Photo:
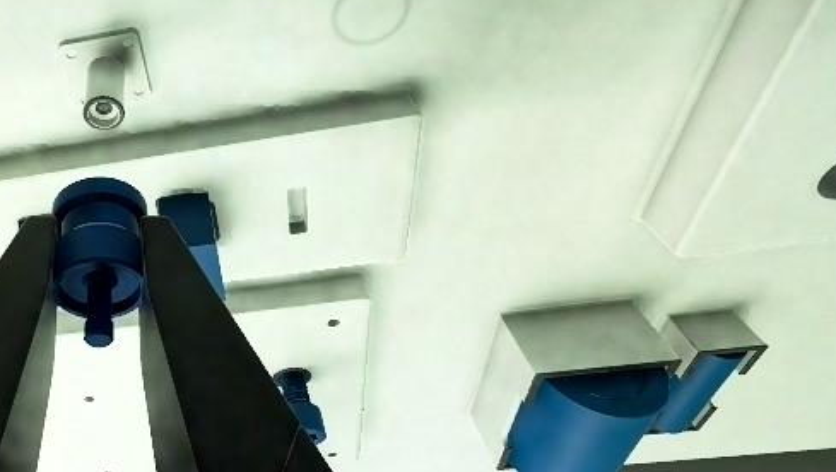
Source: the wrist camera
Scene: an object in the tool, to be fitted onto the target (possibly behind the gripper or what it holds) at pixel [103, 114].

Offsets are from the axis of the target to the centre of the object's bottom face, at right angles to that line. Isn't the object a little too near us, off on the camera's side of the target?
Yes

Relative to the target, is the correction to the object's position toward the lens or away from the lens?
Away from the lens
